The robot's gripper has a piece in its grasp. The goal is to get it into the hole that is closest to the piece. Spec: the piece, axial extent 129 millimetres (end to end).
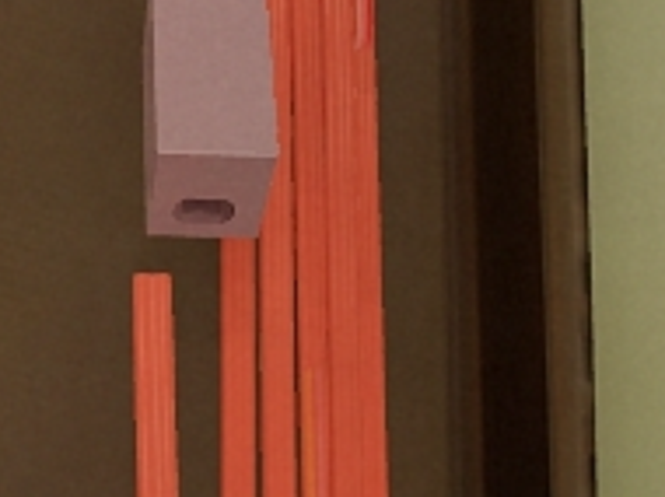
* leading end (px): (151, 276)
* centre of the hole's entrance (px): (203, 211)
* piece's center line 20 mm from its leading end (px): (154, 388)
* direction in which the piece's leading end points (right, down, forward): [-0.02, -0.96, 0.26]
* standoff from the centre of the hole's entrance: 9.8 mm
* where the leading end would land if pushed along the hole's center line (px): (150, 230)
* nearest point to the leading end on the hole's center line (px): (206, 258)
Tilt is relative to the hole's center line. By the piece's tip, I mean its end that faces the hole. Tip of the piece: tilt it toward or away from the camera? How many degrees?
Away, 14°
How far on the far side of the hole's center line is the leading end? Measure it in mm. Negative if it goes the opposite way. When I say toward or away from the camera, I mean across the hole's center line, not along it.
4.9
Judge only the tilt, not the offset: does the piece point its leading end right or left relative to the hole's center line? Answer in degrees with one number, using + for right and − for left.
0
